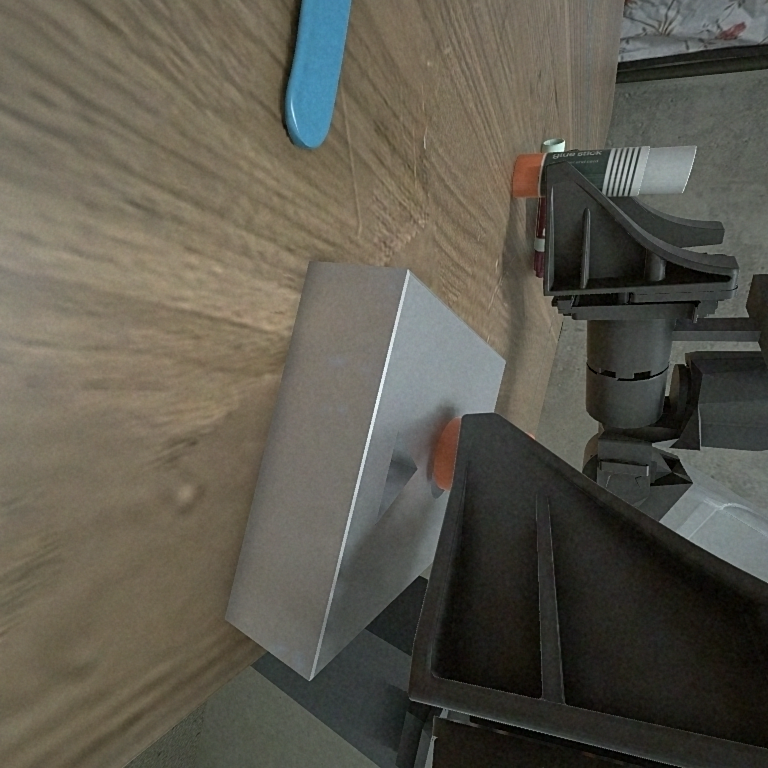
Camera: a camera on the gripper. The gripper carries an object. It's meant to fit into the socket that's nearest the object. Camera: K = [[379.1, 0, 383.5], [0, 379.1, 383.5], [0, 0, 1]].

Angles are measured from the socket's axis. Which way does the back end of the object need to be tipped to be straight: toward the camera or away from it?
The back end needs to be tipped away from the camera.
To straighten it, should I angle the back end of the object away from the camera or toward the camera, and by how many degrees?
Away from the camera, 8 degrees
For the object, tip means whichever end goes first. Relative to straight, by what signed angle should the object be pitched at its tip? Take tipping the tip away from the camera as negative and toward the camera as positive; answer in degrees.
+8°
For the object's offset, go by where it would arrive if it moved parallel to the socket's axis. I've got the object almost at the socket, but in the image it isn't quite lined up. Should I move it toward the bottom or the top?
bottom
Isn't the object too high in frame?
Yes
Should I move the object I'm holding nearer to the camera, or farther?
I should move it farther.
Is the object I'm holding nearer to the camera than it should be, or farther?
It's nearer than it should be.
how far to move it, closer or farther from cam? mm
farther, 13.2 mm
